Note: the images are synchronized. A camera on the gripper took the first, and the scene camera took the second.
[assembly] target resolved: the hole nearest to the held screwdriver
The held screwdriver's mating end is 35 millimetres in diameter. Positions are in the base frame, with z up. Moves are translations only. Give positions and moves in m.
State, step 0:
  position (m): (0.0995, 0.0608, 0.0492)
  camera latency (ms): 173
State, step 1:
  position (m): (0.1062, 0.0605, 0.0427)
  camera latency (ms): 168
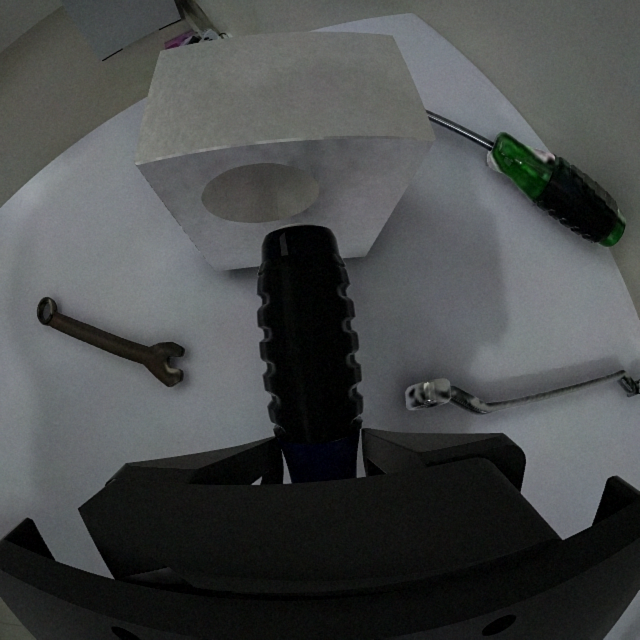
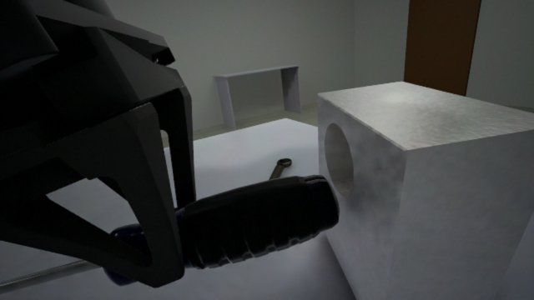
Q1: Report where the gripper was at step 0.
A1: (0.0995, 0.0608, 0.0492)
